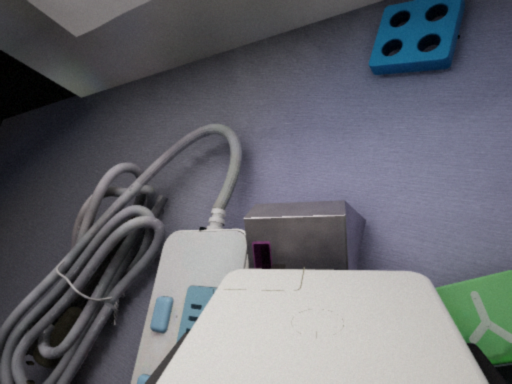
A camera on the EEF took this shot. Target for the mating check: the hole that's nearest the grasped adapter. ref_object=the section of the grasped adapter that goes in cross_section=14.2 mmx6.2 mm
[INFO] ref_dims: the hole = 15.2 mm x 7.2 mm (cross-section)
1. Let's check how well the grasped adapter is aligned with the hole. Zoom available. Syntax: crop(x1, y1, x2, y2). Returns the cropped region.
crop(220, 220, 360, 360)
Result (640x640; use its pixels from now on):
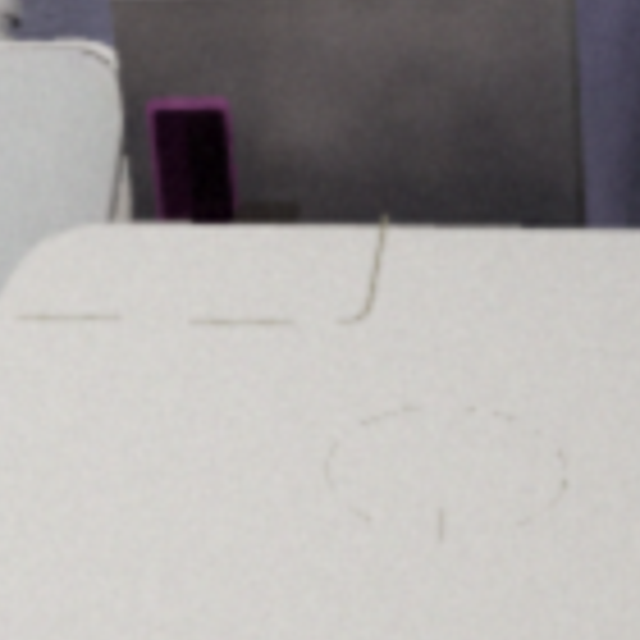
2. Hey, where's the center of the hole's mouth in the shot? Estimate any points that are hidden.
x=195, y=182
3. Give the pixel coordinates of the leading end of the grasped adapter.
x=273, y=270
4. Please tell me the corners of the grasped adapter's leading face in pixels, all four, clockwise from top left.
x=236, y=199, x=302, y=200, x=310, y=340, x=246, y=338
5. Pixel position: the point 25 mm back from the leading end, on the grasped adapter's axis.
x=231, y=404
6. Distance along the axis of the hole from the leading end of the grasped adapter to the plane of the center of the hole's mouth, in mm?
5 mm
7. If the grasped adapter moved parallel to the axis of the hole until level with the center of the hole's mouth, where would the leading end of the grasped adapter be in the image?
x=281, y=247
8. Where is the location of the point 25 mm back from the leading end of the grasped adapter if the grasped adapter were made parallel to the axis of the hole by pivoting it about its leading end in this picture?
x=228, y=407
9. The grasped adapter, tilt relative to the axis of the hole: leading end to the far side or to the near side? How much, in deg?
far side, 1 degree
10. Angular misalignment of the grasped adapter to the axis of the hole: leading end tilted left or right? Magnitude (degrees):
0 degrees
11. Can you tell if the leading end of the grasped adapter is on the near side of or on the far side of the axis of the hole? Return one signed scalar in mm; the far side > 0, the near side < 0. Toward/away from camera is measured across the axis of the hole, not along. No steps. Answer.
3
